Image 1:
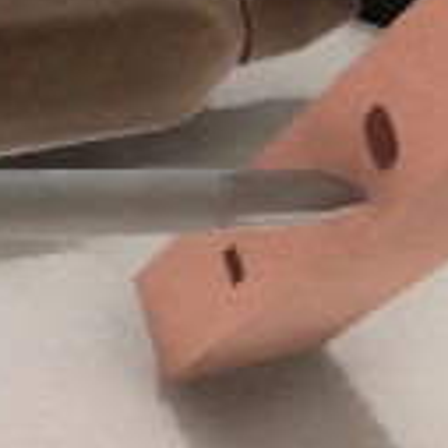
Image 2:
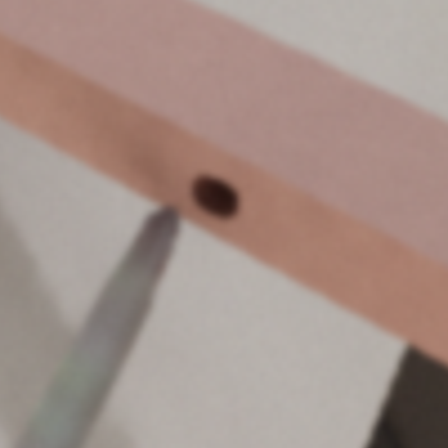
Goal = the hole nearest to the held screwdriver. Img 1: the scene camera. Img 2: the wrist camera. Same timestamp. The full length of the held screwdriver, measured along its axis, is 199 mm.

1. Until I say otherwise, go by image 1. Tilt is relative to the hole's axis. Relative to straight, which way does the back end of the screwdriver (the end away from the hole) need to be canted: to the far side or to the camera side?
Far side

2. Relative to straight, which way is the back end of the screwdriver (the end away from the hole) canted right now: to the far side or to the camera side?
Camera side

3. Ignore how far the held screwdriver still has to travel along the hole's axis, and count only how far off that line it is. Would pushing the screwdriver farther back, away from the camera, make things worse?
Yes

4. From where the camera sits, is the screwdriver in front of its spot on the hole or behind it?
behind

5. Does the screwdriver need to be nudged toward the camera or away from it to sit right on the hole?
Toward it

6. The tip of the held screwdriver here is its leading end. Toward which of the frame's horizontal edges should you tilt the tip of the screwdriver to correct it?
Toward the top edge

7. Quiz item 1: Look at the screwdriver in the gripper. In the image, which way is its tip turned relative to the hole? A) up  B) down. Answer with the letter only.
B

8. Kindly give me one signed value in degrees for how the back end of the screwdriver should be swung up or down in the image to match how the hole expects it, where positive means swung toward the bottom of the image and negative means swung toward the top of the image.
+10°

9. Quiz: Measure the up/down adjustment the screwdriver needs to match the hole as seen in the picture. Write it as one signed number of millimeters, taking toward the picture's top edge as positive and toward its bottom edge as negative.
+5.2 mm
